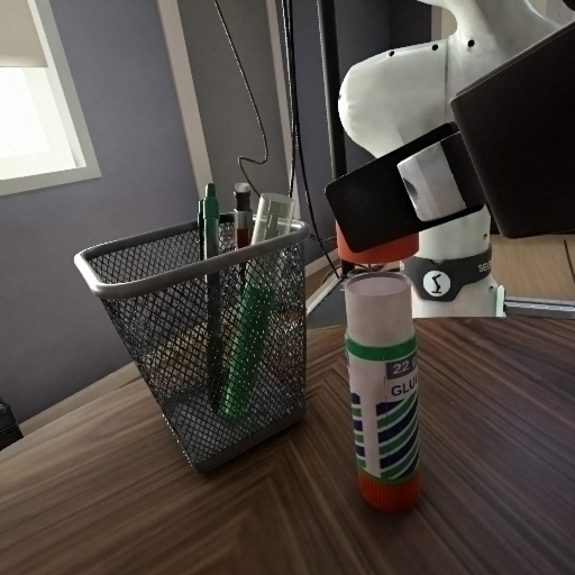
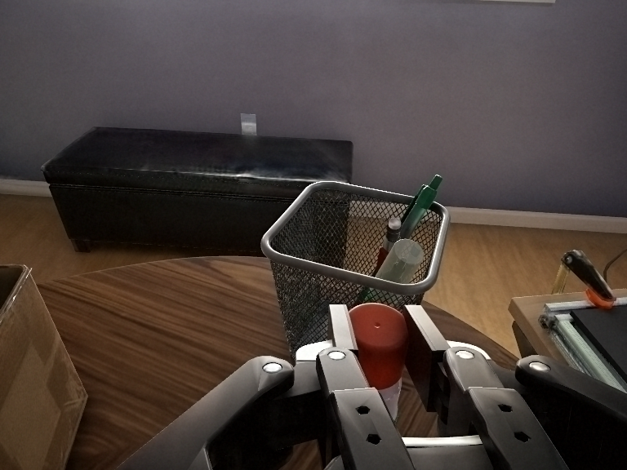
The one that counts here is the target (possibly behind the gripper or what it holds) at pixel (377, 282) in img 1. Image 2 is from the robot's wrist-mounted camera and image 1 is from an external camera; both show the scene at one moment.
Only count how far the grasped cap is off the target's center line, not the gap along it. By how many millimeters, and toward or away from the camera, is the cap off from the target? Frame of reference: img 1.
4.1 mm toward the camera.

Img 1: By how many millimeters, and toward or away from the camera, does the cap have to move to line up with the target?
4.1 mm away from the camera.

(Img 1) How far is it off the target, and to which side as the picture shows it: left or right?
1.0 mm to the right

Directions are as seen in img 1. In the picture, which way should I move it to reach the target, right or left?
left
